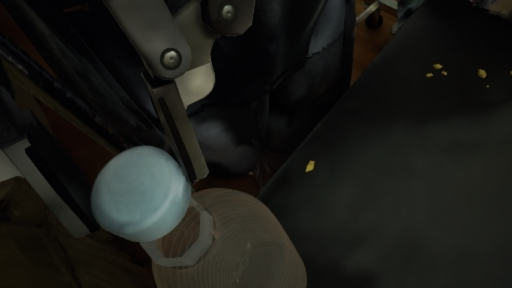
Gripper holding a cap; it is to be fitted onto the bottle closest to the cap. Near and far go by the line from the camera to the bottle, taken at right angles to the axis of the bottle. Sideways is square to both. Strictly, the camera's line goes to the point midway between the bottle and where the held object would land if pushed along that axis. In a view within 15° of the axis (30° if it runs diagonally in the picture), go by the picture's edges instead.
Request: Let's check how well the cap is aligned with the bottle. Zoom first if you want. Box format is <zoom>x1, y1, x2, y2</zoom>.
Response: <zoom>80, 90, 260, 270</zoom>
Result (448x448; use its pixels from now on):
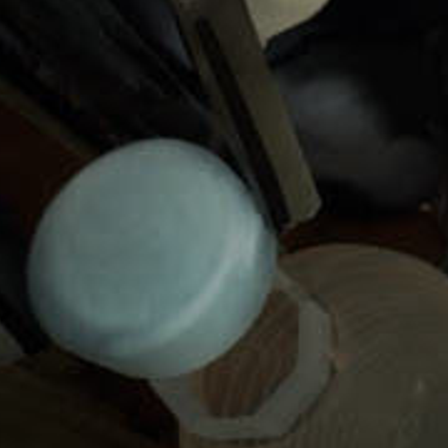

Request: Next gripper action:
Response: Shift the cap 4.3 mm down in the image and 10.9 mm closer to the camera. Then slide it straight on.

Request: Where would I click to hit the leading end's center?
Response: (176, 270)

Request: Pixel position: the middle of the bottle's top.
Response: (229, 341)

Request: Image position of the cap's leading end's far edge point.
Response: (104, 227)

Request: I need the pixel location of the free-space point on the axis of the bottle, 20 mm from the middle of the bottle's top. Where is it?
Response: (155, 299)

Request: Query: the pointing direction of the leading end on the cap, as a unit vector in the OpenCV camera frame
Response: [0.20, 0.47, 0.86]

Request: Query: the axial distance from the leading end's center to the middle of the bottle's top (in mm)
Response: 4.1 mm

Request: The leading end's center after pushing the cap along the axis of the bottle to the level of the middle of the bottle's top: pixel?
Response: (190, 279)

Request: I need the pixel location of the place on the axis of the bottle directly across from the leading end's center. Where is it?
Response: (215, 333)

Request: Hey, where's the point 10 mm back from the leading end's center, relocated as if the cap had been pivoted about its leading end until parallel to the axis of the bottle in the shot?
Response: (139, 246)
